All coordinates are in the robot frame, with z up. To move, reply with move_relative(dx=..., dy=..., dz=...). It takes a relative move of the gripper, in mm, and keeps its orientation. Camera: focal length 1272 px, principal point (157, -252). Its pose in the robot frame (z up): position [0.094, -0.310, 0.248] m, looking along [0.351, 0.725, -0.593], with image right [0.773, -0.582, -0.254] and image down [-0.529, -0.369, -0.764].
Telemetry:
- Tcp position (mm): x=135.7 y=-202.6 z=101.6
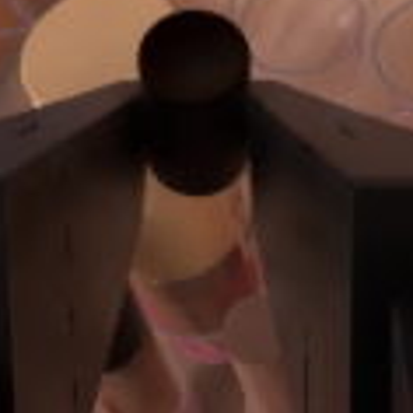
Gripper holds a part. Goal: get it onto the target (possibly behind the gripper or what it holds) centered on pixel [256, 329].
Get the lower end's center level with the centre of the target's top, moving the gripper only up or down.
move_relative(dx=0.0, dy=0.0, dz=-34.7)
